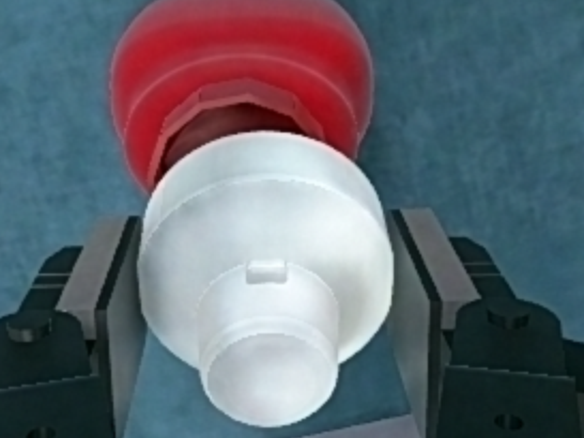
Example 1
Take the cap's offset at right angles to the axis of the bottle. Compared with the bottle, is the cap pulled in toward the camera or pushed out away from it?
Pushed out
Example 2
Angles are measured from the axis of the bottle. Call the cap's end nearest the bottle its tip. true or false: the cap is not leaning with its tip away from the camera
true
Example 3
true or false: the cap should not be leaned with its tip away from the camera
false
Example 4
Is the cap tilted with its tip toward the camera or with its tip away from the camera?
It's tilted 12° with its tip toward the camera.
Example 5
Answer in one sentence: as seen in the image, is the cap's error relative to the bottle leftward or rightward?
Its error is rightward.
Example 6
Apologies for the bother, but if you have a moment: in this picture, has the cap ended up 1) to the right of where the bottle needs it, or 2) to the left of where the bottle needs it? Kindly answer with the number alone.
1
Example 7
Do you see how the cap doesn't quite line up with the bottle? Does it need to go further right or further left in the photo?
It needs to go further left.
